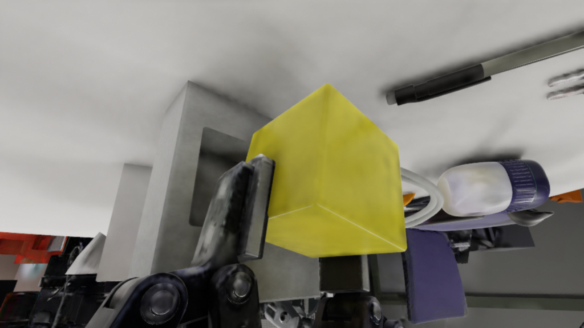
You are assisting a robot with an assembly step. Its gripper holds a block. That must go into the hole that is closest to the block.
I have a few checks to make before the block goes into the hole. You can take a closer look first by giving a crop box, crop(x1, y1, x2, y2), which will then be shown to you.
crop(90, 20, 390, 320)
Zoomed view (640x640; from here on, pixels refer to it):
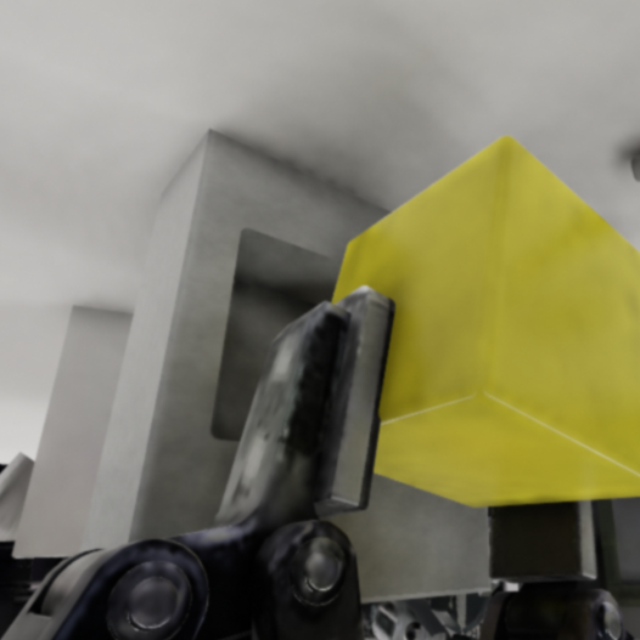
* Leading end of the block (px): x=410, y=375
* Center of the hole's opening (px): x=327, y=347
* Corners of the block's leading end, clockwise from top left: x=346, y=240, x=491, y=329, x=473, y=509, x=287, y=444
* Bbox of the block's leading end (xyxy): [287, 240, 491, 509]
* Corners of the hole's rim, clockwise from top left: x=241, y=225, x=407, y=285, x=405, y=459, x=209, y=438
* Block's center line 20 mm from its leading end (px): x=470, y=354
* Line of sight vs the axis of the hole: 35°
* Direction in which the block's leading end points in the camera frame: [-0.66, 0.30, 0.69]
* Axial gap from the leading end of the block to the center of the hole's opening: 18.7 mm
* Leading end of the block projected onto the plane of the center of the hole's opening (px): x=363, y=390

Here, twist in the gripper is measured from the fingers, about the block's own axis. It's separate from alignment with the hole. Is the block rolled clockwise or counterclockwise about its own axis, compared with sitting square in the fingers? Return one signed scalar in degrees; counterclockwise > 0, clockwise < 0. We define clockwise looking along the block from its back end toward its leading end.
-1

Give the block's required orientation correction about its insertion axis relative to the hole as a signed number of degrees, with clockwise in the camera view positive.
-12°

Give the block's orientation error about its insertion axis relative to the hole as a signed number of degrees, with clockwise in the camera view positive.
12°

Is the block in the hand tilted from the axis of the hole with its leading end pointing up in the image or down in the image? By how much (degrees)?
0°

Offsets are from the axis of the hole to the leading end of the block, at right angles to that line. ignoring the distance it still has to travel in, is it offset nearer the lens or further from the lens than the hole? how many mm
further from the lens, 5.9 mm

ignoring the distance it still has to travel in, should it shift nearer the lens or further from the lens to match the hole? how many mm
nearer the lens, 5.9 mm
